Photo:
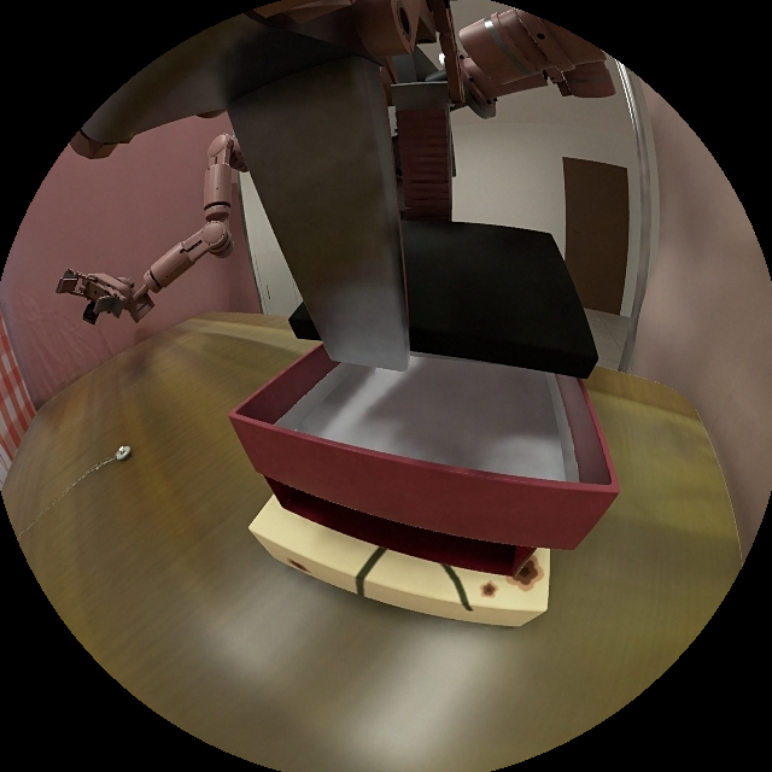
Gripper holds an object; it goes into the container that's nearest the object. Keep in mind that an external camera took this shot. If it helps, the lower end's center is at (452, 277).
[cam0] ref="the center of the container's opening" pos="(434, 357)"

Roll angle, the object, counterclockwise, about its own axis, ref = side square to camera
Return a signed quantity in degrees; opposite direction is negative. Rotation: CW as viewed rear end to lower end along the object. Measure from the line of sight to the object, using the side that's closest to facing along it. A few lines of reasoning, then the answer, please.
Across its lower end, its midline runs from (347, 273) to (565, 294)
Square to the camera, that would run from (342, 279) to (562, 286)
So it's rolled about 7° clockwise
Answer: -7

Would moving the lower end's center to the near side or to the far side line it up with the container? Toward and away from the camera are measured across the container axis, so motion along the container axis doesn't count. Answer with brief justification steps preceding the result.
Lower end at (452, 277), container at (434, 357)
Gap along the axis ≈ 19.0 mm
Pushed straight in, it lands at (452, 328)
Its miss has a component of 28.5 px to the far side
Scale that way ≈ 1.14 px/mm
Offset = 28.5 / 1.14 = 25.0 mm
Answer: near side

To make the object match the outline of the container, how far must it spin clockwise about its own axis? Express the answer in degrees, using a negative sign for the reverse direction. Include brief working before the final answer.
Across its lower end, its midline runs from (347, 273) to (565, 294)
Matched to the container, that would run from (347, 272) to (566, 295)
So it's rolled about 1° counterclockwise
Answer: +1

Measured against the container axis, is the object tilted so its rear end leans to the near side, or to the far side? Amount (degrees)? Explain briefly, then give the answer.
If it were straight, the object would be seen about 81° from end-on
It's seen about 60° from end-on
Its rear end leans 81 - 60 = 21° to the near side, so its lower end points to the far side
Answer: 21 degrees to the near side

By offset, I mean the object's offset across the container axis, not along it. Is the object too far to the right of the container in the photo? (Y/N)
Y

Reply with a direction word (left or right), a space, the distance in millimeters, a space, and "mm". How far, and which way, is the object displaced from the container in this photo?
right 5.9 mm

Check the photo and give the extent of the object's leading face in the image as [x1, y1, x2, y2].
[296, 235, 587, 381]

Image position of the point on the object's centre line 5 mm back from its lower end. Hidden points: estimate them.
(452, 264)

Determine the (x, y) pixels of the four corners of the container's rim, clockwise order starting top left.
(232, 413), (364, 314), (553, 327), (614, 486)

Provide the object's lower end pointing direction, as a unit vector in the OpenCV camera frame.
[0.15, 0.61, 0.78]

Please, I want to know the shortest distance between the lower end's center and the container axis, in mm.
25.6
